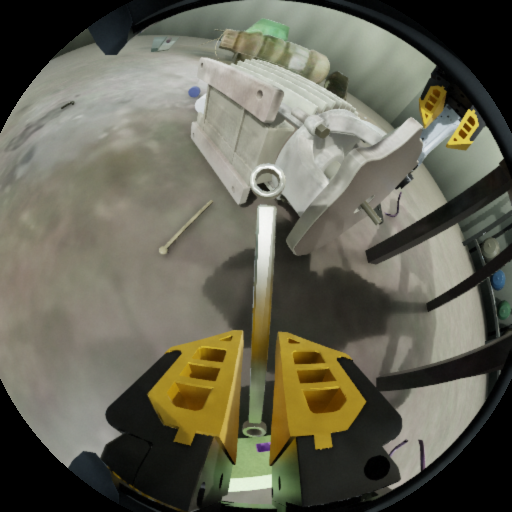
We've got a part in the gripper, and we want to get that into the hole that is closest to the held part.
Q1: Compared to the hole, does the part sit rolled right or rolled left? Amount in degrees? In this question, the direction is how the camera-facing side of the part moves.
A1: Left, 12.4 degrees
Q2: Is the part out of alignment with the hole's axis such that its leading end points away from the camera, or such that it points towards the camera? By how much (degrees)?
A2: Towards, 0.3 degrees
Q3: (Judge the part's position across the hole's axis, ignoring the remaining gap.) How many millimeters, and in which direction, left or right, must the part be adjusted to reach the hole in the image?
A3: 12.0 mm, right
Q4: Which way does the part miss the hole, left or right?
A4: left
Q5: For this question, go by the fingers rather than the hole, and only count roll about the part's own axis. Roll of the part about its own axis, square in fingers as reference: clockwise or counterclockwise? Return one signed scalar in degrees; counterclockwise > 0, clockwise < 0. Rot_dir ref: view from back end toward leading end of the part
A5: -0.4
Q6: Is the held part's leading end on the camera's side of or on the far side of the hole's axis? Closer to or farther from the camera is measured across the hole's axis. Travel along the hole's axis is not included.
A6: Far side
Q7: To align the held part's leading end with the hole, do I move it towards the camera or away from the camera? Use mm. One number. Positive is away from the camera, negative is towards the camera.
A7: -4.3
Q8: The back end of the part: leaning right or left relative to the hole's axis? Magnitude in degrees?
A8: Left, 0.5 degrees
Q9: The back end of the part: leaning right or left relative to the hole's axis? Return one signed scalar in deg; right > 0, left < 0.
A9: -0.5
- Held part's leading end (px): (254, 434)
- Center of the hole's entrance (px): (268, 446)
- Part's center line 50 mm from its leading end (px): (257, 392)
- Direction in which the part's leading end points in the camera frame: [-0.04, 0.99, 0.13]
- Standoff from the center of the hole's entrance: 10.6 mm
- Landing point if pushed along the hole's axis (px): (253, 440)
